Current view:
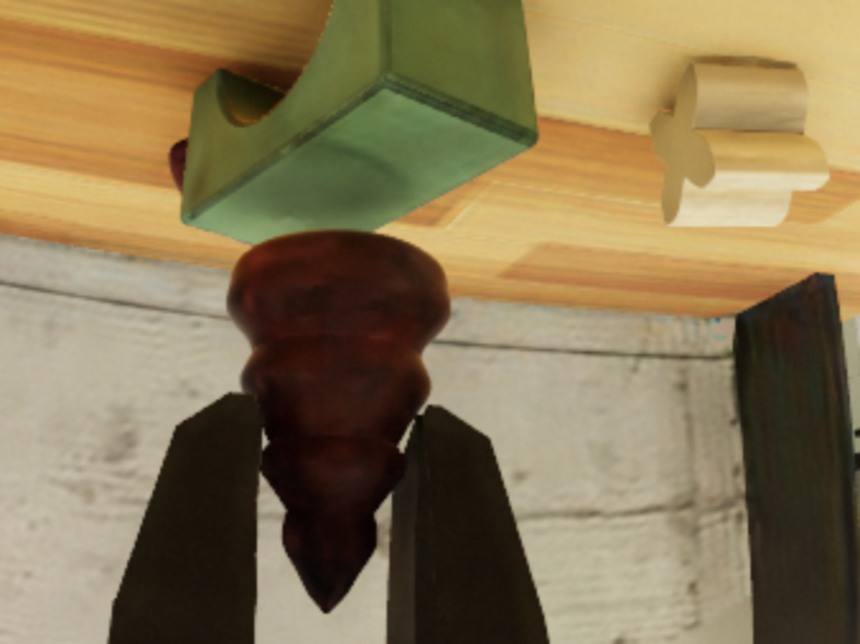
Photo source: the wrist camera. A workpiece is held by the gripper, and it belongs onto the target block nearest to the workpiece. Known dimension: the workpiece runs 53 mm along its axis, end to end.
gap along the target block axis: 12.9 mm
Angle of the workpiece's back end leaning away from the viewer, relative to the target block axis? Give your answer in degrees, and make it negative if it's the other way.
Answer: 0
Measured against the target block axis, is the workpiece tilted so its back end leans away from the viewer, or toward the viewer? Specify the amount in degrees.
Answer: 0 degrees
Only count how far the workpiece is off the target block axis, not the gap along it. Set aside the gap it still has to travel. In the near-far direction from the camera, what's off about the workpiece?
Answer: It's too near the camera.
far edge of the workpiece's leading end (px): (339, 292)
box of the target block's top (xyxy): [175, 79, 545, 264]
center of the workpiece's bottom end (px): (340, 260)
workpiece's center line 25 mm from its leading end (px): (334, 422)
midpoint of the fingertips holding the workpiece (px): (334, 427)
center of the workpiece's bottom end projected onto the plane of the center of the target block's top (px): (341, 184)
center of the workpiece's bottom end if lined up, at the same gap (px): (341, 265)
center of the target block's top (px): (343, 190)
